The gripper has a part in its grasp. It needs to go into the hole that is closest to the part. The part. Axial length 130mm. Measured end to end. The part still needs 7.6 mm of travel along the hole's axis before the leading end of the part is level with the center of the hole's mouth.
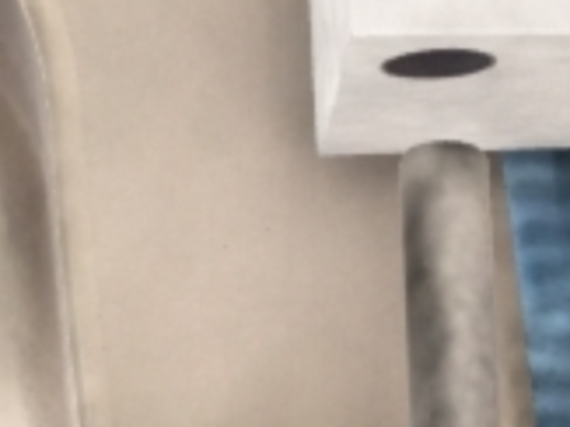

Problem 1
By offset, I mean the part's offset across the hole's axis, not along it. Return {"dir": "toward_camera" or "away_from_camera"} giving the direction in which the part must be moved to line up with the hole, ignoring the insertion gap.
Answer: {"dir": "toward_camera"}
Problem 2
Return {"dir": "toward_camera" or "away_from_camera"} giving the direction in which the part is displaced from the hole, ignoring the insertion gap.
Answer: {"dir": "away_from_camera"}
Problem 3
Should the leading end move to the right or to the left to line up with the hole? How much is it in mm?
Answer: 0.2 mm right
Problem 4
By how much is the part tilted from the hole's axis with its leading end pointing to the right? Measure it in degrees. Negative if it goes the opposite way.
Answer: 0
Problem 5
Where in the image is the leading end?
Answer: (442, 148)
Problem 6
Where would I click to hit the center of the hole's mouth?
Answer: (438, 64)
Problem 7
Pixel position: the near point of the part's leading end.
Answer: (441, 135)
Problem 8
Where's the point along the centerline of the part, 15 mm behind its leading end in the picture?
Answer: (450, 277)
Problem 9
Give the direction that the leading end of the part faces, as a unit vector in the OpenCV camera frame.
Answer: [-0.06, -0.99, 0.11]
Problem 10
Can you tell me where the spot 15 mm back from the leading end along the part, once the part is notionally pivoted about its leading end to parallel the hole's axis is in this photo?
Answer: (451, 279)
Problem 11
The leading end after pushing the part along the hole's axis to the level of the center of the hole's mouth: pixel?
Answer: (437, 83)
